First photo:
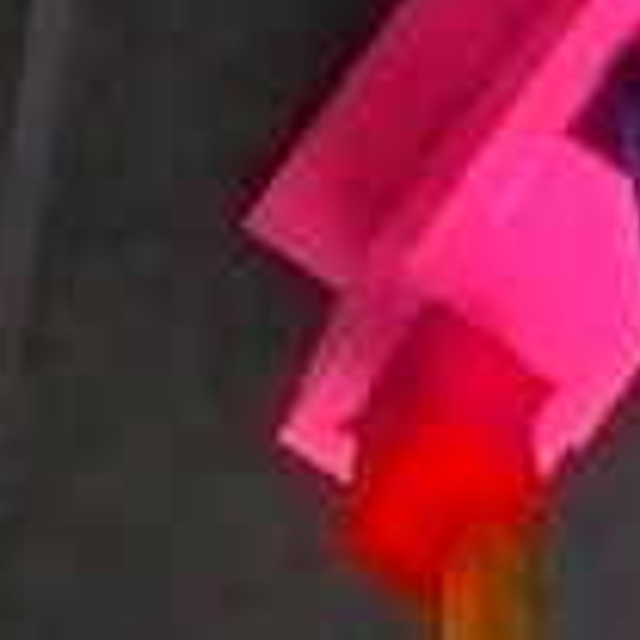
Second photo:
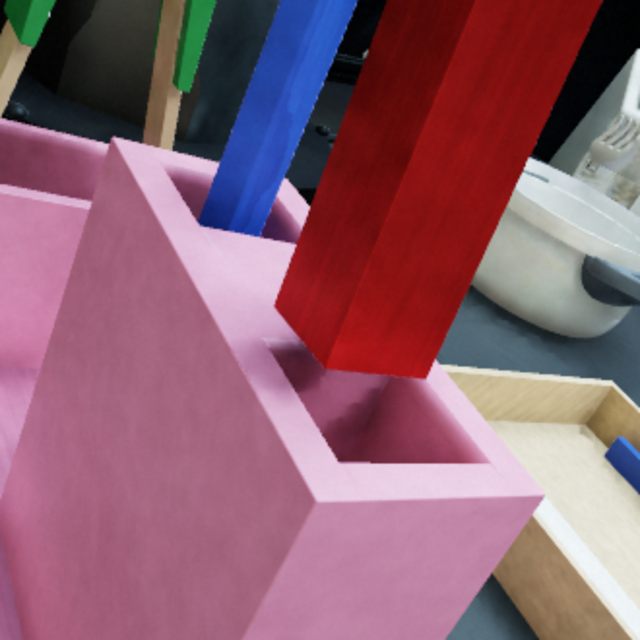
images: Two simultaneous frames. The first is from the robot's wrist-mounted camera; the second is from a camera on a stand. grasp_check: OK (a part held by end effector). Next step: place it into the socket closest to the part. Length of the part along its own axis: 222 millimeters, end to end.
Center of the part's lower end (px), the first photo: (446, 371)
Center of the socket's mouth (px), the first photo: (449, 405)
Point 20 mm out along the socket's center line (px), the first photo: (438, 461)
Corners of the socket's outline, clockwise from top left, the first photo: (429, 297), (559, 384), (468, 512), (337, 426)
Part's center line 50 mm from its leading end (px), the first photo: (442, 488)
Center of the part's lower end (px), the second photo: (348, 343)
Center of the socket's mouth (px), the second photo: (376, 399)
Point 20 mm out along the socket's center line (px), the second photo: (450, 262)
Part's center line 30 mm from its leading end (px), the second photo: (447, 107)
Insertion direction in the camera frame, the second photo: [-0.42, 0.79, 0.44]
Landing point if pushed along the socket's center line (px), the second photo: (334, 372)
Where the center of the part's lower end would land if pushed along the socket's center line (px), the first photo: (448, 361)
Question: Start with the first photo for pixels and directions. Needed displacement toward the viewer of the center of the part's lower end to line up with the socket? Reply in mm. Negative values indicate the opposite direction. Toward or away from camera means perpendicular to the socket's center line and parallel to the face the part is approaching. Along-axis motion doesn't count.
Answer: -6.2
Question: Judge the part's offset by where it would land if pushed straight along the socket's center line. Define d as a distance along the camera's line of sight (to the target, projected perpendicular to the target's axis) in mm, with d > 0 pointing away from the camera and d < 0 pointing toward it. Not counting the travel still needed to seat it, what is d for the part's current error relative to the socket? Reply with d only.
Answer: -6.2
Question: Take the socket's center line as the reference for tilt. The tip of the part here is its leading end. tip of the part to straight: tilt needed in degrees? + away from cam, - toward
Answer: -5°
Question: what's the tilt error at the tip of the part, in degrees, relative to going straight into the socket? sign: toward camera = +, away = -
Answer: -5°
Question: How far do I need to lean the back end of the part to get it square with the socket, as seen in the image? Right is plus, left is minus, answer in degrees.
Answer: -3°
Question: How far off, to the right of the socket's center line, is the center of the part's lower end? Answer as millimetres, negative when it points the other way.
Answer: -1.3
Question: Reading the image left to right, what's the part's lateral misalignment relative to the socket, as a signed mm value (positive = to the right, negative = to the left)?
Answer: -1.3 mm
